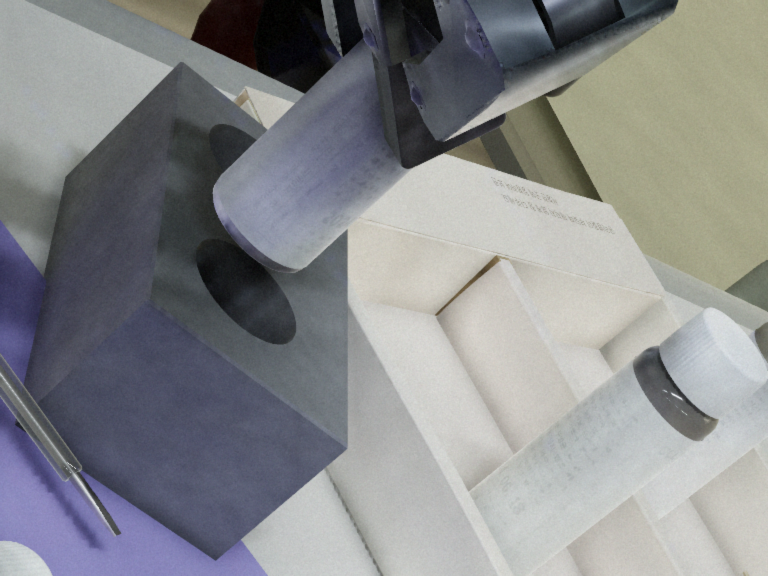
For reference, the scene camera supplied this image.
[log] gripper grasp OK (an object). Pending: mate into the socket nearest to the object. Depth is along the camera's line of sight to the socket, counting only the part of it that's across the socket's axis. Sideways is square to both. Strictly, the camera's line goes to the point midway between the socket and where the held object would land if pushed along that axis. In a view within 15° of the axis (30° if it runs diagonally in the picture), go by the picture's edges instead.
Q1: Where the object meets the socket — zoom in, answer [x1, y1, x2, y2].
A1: [110, 50, 450, 390]
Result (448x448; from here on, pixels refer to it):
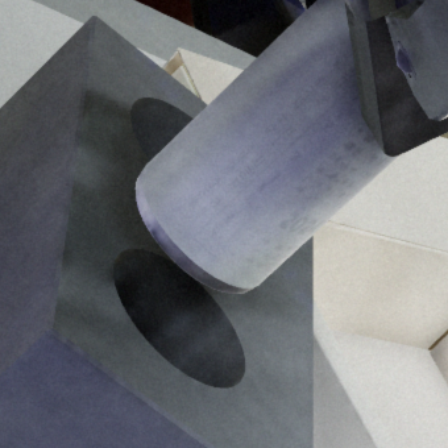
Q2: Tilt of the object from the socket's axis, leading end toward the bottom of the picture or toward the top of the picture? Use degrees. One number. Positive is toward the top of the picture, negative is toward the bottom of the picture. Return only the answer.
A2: 0
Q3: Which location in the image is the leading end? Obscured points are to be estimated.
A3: x=191, y=236
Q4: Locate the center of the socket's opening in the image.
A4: x=180, y=317
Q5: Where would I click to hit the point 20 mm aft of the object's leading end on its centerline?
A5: x=283, y=149
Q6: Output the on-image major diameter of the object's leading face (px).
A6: 160
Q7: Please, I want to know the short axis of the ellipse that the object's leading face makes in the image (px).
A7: 67
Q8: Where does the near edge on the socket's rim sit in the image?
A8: x=151, y=345
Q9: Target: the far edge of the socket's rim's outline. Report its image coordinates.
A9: x=207, y=291
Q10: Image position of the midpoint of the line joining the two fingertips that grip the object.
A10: x=404, y=41
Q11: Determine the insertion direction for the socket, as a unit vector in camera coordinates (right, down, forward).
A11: [-0.69, 0.61, 0.39]
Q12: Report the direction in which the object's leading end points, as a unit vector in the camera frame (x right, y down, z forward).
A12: [-0.68, 0.61, 0.40]
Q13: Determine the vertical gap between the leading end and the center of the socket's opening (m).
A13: 0.009
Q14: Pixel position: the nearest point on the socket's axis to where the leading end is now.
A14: x=221, y=279
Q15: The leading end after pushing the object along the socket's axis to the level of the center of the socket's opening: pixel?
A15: x=149, y=274
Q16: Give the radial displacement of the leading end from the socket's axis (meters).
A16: 0.008
